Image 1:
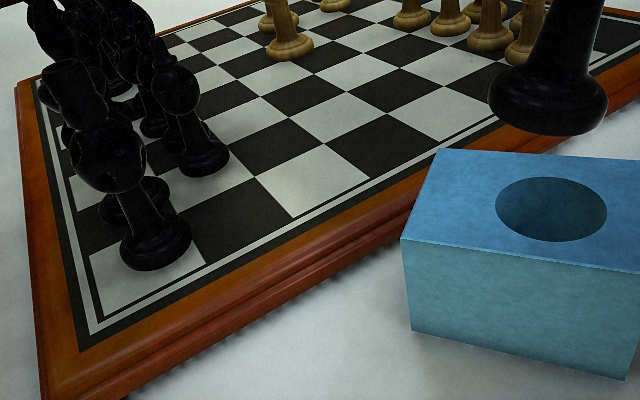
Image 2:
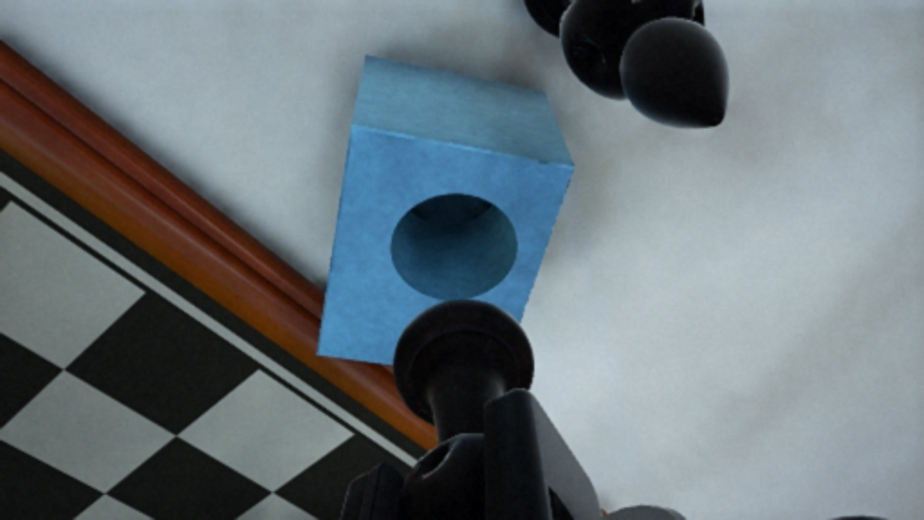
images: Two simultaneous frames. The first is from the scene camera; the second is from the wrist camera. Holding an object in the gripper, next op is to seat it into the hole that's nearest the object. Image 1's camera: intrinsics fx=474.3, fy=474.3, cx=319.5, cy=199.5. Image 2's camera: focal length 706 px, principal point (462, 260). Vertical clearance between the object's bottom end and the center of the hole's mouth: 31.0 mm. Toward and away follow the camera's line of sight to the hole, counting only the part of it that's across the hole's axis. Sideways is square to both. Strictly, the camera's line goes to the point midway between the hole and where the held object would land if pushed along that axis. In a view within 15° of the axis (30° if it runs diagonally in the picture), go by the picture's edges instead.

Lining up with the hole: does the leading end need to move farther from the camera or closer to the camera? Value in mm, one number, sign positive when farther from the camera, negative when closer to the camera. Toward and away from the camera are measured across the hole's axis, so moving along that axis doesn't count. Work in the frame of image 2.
-4

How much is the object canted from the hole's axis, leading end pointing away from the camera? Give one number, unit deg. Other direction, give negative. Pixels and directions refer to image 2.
11

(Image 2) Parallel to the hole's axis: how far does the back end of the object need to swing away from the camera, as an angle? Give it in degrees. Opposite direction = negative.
11
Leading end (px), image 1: (541, 109)
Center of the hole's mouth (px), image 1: (548, 206)
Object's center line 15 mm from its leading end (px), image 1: (561, 49)
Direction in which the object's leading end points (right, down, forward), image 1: [0.00, 0.77, 0.64]
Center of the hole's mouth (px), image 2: (454, 249)
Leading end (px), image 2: (462, 358)
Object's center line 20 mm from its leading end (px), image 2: (467, 421)
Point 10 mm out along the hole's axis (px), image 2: (456, 275)
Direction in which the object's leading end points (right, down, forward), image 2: [-0.04, -0.38, 0.92]
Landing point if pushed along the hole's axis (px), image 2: (456, 265)
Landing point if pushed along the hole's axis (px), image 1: (532, 208)

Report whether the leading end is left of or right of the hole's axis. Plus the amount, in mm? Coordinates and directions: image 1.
4 mm left

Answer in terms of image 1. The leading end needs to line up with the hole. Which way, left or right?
Right

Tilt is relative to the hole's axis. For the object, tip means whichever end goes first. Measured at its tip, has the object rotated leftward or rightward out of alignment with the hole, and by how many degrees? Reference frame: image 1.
Leftward, 11°

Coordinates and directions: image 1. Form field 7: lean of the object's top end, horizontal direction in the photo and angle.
Right, 11°
